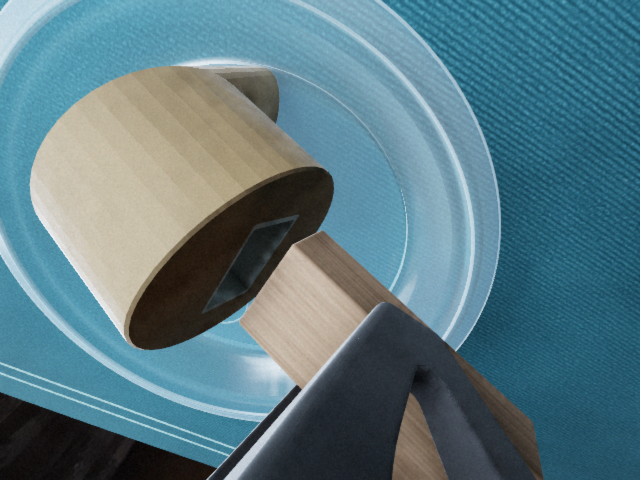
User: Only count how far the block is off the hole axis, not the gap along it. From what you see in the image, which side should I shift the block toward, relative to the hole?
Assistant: The left
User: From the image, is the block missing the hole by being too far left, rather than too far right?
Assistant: No
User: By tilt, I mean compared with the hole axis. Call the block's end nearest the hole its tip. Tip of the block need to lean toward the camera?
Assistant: No
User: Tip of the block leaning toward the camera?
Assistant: Yes
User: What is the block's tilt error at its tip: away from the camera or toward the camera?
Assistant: The tip is off by 3° toward the camera.
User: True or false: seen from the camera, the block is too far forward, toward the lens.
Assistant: True
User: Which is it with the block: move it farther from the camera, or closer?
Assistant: Move it farther from the camera, 7 mm.
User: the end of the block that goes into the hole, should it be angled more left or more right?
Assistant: right
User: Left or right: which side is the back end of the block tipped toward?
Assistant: Right
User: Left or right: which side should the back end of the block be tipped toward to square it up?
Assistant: Left
